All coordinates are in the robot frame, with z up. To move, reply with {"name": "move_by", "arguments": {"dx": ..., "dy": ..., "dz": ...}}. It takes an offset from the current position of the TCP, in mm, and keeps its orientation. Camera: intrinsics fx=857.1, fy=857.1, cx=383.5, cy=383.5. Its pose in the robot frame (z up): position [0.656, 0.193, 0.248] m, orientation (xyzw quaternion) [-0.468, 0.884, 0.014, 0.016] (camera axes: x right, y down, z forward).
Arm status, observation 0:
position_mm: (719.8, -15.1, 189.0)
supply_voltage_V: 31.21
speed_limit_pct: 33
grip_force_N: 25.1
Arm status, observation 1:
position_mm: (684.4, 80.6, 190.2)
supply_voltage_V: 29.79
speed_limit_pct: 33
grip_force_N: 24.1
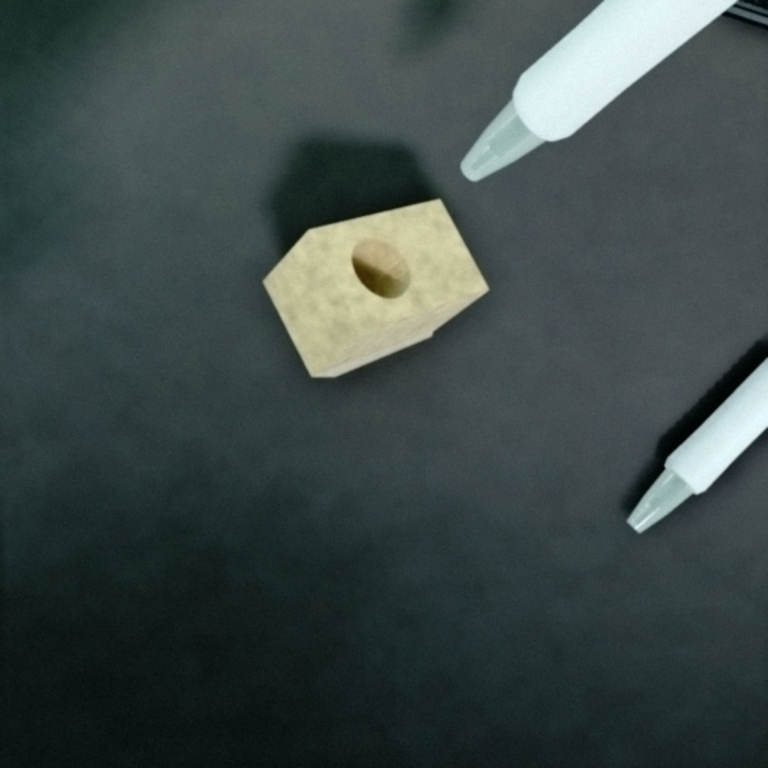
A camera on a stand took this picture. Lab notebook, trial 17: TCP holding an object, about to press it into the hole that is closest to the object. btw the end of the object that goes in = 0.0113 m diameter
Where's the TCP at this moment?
(684.4, 80.6, 190.2)
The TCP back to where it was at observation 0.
{"name": "move_by", "arguments": {"dx": 35.4, "dy": -95.7, "dz": -1.2}}
